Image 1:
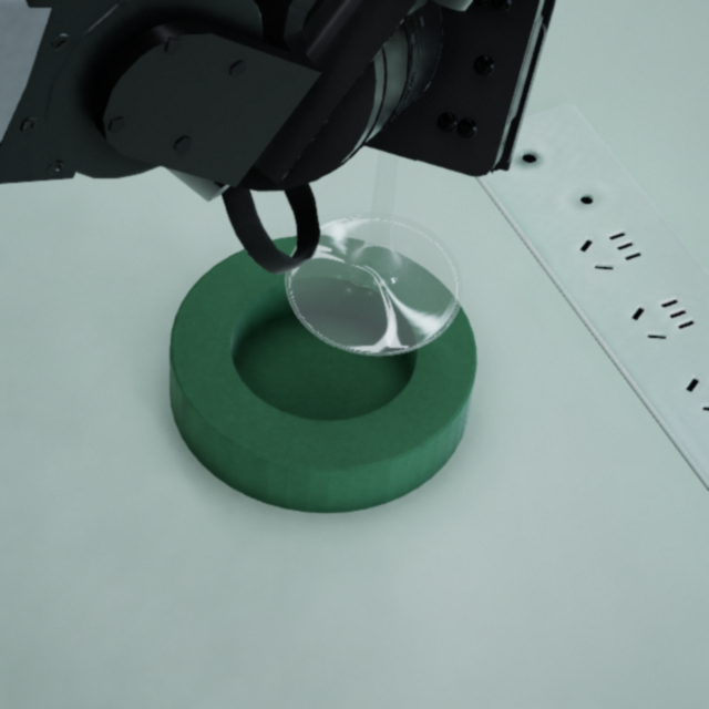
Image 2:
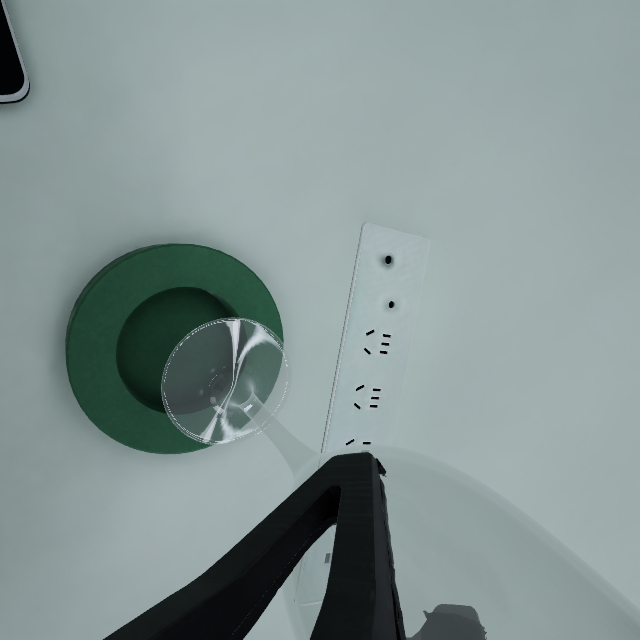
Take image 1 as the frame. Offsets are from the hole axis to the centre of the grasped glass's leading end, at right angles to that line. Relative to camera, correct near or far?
Near

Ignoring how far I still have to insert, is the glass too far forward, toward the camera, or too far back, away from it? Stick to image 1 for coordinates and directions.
It's too far back.

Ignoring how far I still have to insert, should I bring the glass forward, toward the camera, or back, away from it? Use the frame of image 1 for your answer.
I should bring it forward.

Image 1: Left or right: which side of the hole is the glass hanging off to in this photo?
right

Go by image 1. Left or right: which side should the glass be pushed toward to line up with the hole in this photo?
left

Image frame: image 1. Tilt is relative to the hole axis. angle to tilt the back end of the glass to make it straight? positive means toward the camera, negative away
-4°
